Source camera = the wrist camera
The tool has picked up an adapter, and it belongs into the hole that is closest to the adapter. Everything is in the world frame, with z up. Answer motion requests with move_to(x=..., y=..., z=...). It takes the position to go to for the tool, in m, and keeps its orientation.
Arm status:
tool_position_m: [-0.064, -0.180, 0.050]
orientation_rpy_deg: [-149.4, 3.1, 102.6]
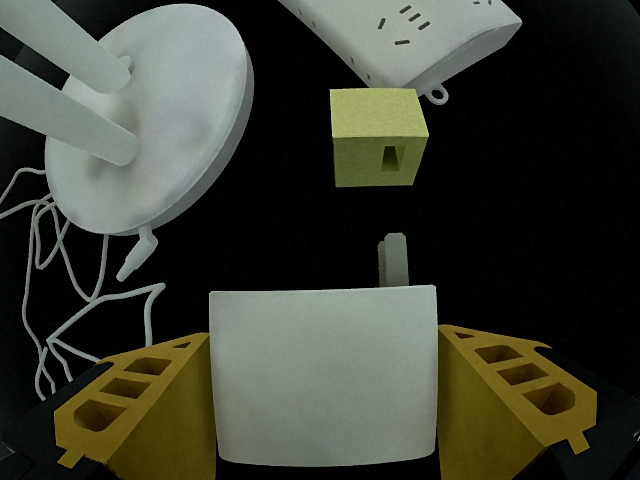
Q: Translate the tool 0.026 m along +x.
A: move_to(x=-0.038, y=-0.180, z=0.050)
